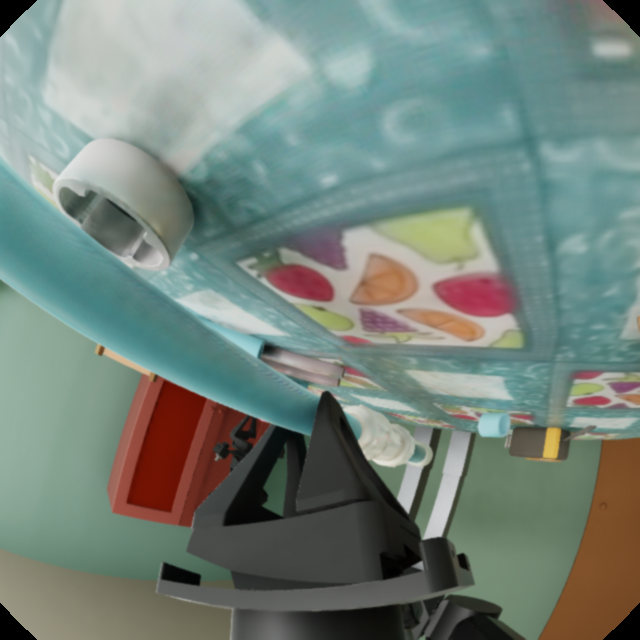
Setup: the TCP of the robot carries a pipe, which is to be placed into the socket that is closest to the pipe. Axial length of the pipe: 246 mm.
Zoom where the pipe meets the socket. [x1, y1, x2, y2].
[240, 350, 400, 510]
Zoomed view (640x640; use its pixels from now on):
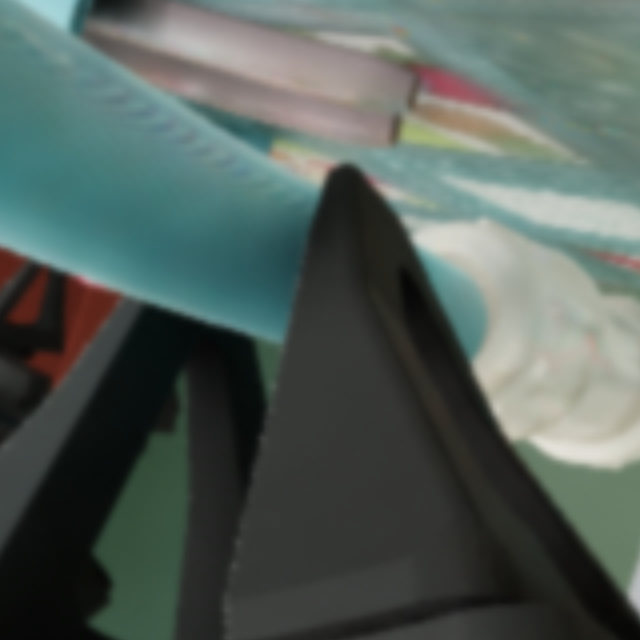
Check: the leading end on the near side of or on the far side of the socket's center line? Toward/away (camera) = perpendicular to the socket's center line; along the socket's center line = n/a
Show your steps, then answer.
Leading end at (430, 323), socket at (440, 313)
Gap along the axis ≈ 8.3 mm
Pushed straight in, it lands at (453, 333)
Its miss has a component of 20.8 px to the near side
Scale that way ≈ 4.96 px/mm
Offset = 20.8 / 4.96 = 4.2 mm
So: near side
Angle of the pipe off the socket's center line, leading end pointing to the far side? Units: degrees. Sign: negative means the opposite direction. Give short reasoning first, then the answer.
If it were straight, the pipe would be seen about 31° from end-on
It's seen about 24° from end-on
Its rear end leans 31 - 24 = 7° to the near side, so its leading end points to the far side
So: 7
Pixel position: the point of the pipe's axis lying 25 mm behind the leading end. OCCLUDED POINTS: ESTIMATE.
(368, 296)
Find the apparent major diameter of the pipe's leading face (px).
124 px
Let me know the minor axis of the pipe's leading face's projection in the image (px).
114 px
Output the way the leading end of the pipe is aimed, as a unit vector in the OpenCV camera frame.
[0.45, 0.48, 0.75]
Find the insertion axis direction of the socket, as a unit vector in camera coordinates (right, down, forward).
[0.55, 0.50, 0.67]
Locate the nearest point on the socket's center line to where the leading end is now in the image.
(417, 302)
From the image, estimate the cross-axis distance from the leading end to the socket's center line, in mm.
4.8 mm
